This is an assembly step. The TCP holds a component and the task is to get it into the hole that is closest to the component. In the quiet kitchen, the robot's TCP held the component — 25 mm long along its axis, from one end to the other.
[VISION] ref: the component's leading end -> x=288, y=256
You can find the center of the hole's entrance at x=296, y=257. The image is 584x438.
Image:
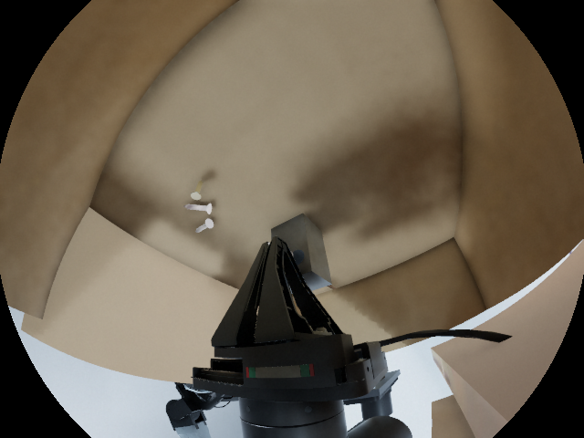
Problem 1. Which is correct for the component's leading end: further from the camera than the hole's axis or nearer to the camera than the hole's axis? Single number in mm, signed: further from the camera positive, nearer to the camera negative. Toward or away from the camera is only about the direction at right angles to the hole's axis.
3.3
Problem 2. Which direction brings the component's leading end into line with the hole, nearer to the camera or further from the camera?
nearer
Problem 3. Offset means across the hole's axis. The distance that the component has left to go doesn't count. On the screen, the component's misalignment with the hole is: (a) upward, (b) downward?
(b) downward
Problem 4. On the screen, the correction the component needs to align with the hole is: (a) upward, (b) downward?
(a) upward
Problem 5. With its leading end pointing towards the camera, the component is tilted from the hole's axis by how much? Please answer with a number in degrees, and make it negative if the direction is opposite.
-2
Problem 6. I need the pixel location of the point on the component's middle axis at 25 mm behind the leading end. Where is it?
x=268, y=243
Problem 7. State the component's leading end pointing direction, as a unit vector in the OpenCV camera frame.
[0.53, 0.50, 0.69]
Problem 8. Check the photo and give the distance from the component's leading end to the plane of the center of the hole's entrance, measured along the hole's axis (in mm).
5.4 mm
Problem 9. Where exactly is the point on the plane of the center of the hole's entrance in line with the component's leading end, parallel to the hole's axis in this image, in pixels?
x=292, y=258
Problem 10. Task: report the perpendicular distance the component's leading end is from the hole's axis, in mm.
4.6 mm
